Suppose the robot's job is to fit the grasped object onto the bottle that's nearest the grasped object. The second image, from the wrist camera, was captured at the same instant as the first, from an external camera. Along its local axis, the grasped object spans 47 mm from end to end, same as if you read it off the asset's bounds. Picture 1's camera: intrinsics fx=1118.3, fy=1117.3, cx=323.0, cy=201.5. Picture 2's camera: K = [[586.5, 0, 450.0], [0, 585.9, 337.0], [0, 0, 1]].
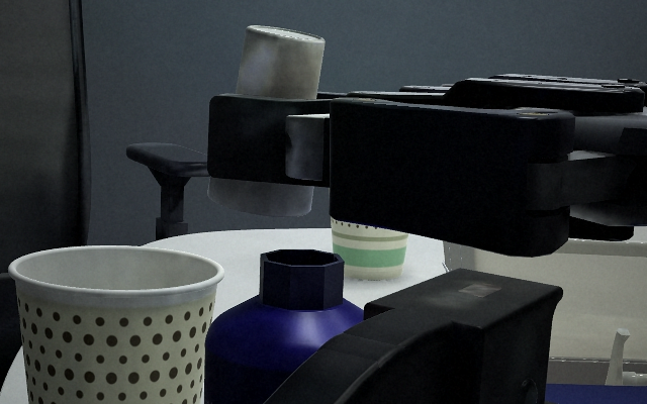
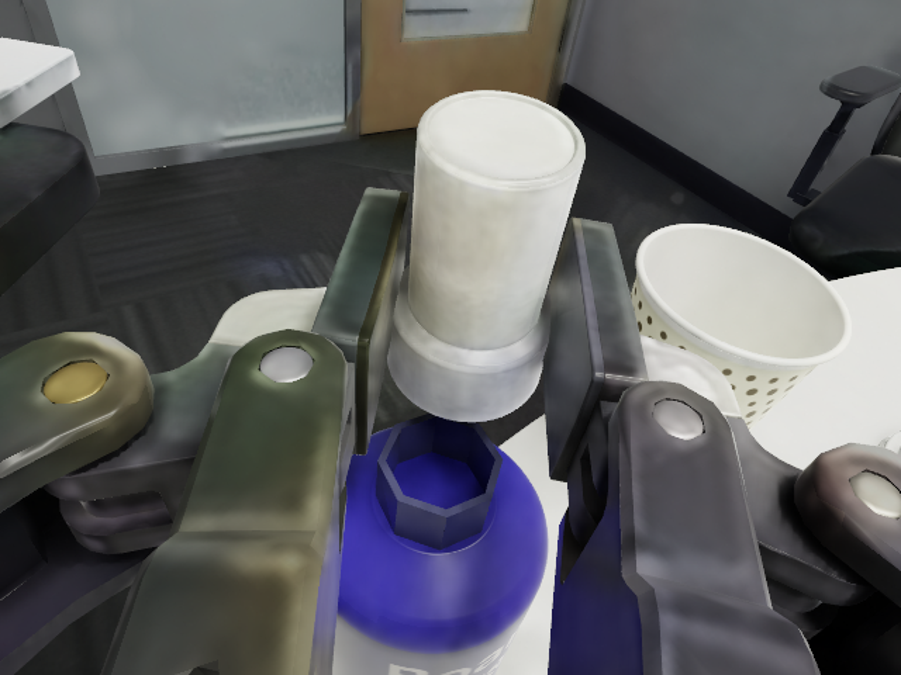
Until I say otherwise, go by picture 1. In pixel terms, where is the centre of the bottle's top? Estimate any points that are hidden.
(302, 257)
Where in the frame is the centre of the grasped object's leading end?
(259, 202)
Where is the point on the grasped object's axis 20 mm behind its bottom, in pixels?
(270, 131)
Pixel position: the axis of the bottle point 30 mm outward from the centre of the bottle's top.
(305, 147)
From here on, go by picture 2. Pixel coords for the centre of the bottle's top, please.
(441, 460)
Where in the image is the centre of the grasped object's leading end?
(464, 356)
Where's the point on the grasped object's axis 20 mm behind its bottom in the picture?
(477, 282)
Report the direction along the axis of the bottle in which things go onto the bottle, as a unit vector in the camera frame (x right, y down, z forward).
[-0.12, 0.73, 0.68]
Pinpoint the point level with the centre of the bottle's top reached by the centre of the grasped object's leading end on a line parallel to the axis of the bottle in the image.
(455, 403)
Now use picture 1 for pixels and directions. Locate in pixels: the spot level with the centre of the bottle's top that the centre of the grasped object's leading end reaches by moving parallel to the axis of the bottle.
(257, 250)
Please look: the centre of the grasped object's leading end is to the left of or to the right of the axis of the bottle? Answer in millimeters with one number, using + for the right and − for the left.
-12.2
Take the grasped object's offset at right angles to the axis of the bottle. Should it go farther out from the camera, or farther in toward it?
Farther in toward the camera, 7.5 mm.
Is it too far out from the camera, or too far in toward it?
Too far out from the camera, 7.5 mm.
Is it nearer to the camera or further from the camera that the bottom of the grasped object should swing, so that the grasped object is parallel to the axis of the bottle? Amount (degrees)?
5 degrees nearer
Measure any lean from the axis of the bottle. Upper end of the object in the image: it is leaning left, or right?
right
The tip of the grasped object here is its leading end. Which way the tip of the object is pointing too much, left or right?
It points too much to the left.
